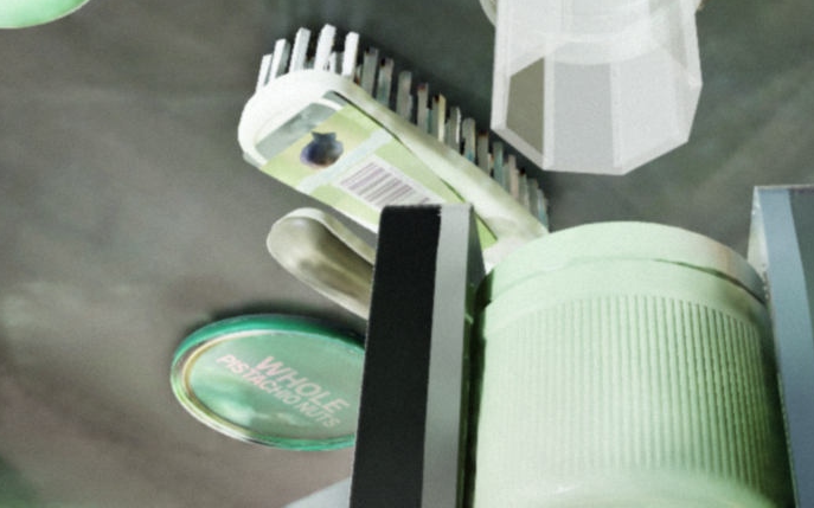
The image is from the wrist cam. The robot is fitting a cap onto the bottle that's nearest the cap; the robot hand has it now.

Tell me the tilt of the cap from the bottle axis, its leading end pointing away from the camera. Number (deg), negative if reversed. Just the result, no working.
4

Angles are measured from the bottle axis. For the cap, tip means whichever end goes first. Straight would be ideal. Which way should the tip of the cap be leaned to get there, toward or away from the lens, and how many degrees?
Toward the lens, 4°

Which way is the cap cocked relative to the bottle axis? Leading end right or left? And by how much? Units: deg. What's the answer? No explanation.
0°

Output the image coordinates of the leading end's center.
(620, 322)

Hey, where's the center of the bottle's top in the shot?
(594, 107)

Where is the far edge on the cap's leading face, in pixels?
(622, 410)

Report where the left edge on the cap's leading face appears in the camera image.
(469, 326)

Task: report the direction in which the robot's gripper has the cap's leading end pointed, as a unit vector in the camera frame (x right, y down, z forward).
[0.04, -0.68, 0.73]

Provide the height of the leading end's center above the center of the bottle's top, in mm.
24

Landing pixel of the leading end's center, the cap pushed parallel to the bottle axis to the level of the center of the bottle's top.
(611, 108)
